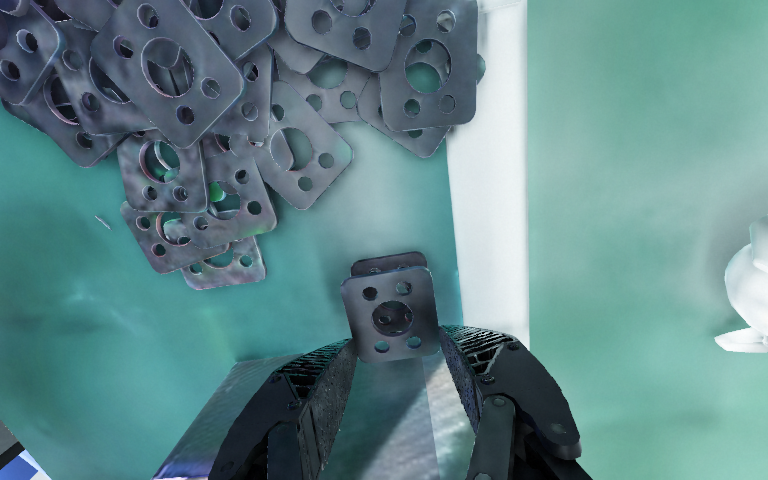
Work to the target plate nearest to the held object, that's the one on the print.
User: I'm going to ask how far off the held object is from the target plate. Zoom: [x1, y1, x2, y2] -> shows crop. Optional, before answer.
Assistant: [270, 220, 480, 430]
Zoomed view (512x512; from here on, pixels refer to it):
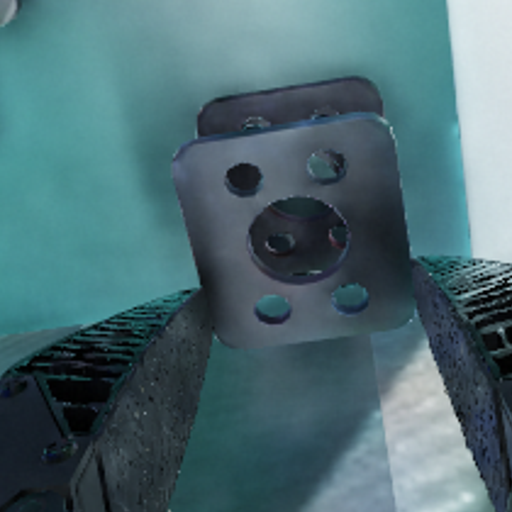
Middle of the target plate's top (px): x=302, y=185
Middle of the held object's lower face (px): x=298, y=234
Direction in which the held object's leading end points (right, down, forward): [0.02, -0.31, 0.95]
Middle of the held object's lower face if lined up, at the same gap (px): x=303, y=245
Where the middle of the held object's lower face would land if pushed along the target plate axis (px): x=298, y=176
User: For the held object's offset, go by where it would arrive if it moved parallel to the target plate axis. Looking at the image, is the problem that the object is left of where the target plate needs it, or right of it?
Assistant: It's left of it.
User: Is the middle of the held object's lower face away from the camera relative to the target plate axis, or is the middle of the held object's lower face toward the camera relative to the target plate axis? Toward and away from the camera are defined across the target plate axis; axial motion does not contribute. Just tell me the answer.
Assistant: Toward
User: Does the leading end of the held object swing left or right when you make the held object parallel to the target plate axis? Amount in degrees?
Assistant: Right, 0.4 degrees
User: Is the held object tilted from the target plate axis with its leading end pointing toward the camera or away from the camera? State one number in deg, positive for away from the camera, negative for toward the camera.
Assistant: 0.5
